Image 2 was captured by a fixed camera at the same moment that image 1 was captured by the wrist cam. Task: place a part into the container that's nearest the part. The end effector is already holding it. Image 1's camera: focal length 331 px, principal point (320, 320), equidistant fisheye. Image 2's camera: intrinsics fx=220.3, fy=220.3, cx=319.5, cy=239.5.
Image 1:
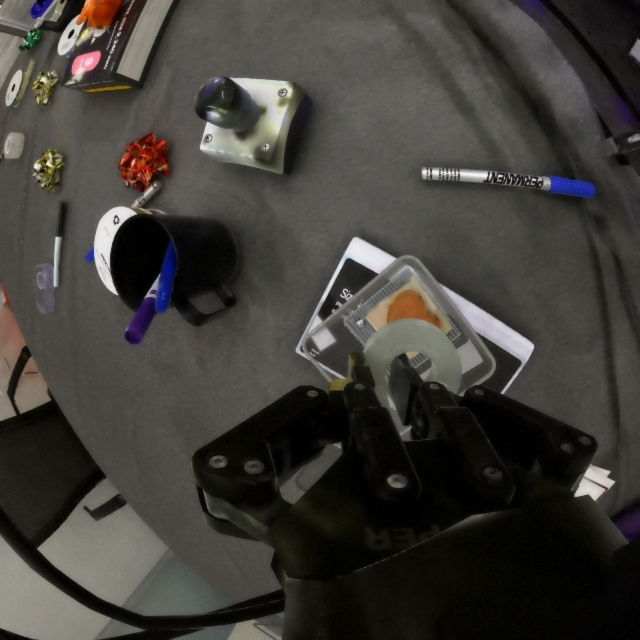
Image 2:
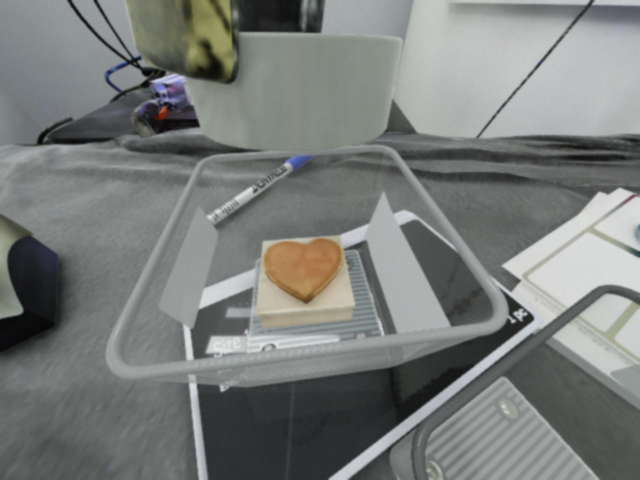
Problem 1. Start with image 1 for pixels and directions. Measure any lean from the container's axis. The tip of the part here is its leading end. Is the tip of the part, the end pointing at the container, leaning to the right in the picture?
No

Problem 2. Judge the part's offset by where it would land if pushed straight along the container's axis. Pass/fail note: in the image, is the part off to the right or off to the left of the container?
Off to the right

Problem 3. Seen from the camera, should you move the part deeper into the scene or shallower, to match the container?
Deeper

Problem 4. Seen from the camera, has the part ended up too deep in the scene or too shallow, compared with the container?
Too shallow

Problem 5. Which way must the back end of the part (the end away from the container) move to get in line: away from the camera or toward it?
Away from the camera
